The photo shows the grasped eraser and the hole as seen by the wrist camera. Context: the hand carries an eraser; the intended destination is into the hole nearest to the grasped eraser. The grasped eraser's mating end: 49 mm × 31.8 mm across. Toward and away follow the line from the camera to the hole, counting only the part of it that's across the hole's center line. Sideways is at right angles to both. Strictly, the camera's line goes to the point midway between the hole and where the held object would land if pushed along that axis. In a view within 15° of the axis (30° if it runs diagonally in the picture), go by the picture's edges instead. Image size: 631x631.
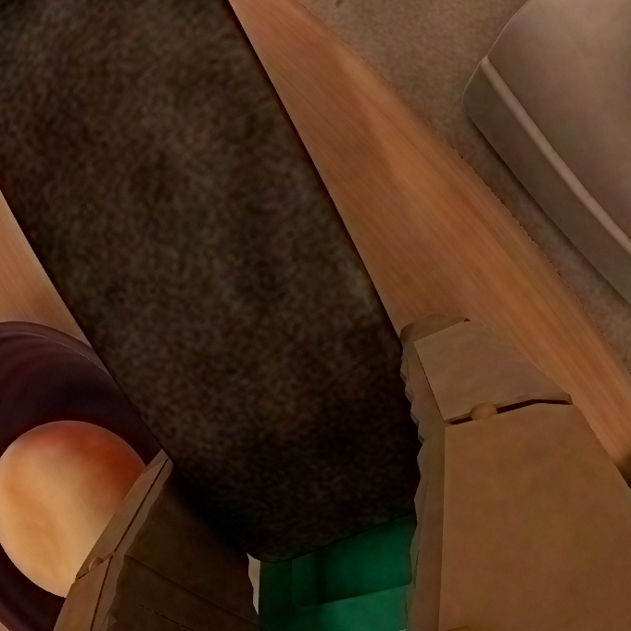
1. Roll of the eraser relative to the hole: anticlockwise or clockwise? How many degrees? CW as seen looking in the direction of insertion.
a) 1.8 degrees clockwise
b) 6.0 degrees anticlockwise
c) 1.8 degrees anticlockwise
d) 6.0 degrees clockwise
b
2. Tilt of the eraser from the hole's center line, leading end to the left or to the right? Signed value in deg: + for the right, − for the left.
2.1
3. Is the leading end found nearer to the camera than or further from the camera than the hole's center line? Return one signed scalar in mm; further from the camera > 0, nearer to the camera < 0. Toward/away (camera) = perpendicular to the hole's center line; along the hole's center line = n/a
1.5
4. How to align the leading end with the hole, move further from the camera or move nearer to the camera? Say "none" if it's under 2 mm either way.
none
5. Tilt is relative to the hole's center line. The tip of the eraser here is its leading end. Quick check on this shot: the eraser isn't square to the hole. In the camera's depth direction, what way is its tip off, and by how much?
Toward the camera, 10.0°
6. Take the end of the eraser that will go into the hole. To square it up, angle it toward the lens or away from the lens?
Away from the lens
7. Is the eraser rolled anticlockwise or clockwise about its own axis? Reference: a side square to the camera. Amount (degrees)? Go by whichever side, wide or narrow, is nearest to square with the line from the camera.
Clockwise, 14.7 degrees
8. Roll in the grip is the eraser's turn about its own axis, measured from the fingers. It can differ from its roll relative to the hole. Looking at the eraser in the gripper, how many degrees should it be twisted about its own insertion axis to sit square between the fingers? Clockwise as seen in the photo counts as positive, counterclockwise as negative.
6.4°
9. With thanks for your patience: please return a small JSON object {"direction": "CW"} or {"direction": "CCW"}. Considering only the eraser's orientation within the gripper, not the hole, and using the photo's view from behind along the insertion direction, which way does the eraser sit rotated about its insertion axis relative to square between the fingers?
{"direction": "CCW"}
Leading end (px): (352, 491)
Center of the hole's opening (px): (378, 535)
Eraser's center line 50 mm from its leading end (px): (244, 315)
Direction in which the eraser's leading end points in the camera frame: [0.40, 0.81, 0.43]
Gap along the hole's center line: 19.0 mm
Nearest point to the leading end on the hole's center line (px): (355, 496)
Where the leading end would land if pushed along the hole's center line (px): (376, 531)
